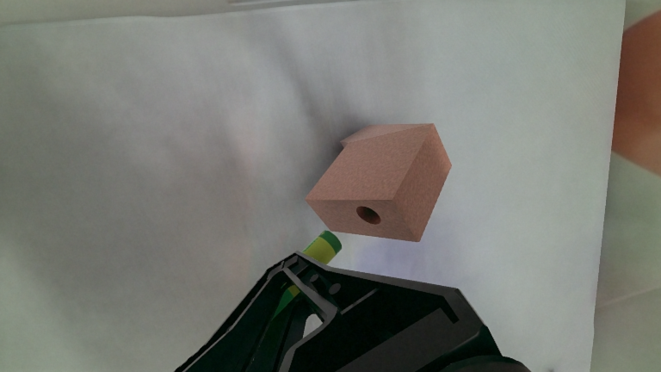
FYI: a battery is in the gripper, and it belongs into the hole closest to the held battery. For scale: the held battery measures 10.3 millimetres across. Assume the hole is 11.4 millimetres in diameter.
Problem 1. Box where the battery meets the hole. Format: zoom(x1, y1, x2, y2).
zoom(280, 170, 400, 290)
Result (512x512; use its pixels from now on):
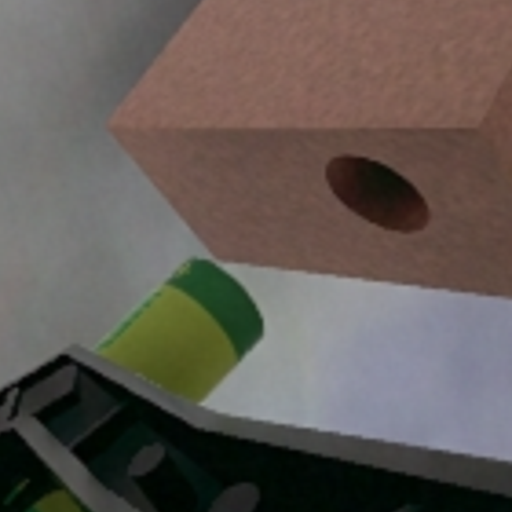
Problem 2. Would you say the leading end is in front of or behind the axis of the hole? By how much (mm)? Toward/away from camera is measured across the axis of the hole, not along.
Behind, 3.5 mm
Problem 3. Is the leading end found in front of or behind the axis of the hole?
Behind
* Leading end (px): (234, 288)
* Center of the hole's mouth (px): (376, 194)
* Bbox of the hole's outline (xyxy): [325, 155, 430, 232]
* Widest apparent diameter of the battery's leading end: 108 px
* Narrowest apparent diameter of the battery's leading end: 39 px
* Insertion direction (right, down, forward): [0.51, -0.69, 0.50]
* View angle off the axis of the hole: 61°
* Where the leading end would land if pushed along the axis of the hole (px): (307, 172)
